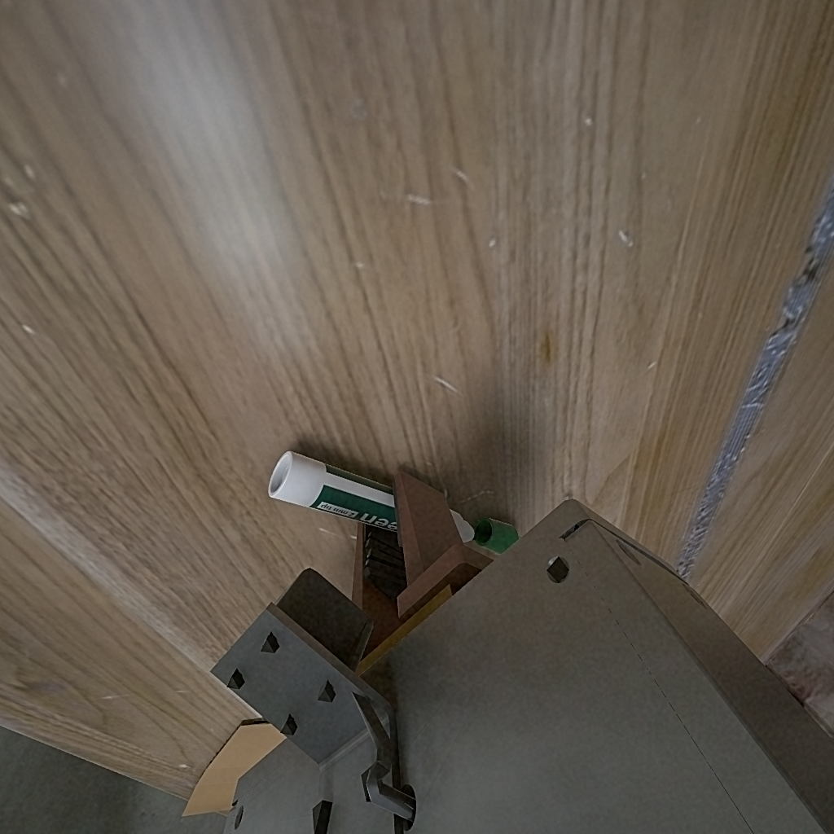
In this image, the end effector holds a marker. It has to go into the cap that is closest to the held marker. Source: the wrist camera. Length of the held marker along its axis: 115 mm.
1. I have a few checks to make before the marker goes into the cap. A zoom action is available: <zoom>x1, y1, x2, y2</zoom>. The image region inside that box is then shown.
<zoom>410, 500, 510, 600</zoom>
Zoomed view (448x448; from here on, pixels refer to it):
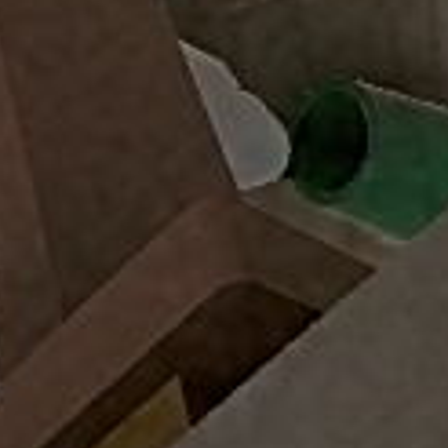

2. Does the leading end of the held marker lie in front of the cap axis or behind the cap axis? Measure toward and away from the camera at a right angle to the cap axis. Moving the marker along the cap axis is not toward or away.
behind

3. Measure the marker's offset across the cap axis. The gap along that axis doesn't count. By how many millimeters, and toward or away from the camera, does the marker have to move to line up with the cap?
1.7 mm toward the camera.

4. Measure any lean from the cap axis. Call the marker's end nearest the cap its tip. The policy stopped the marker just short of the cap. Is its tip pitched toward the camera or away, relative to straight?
Its tip is pitched away from the camera.
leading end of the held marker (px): (304, 164)
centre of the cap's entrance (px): (329, 140)
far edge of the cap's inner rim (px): (295, 128)
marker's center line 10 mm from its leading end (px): (251, 147)
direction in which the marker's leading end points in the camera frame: [0.74, 0.40, 0.55]
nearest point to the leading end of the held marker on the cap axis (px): (322, 137)
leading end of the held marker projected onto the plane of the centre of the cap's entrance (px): (311, 166)
